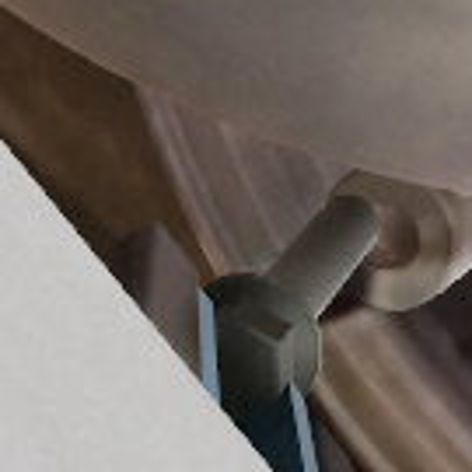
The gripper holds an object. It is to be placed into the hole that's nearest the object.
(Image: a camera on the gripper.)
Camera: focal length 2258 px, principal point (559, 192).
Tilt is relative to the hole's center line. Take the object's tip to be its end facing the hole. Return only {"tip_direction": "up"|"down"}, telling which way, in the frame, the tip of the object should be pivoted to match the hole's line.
{"tip_direction": "down"}
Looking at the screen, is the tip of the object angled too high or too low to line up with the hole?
Too high
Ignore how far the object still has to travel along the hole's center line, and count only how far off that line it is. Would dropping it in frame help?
Yes
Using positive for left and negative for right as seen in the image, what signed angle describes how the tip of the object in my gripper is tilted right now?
6°
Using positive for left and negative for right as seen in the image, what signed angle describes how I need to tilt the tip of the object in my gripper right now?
-6°
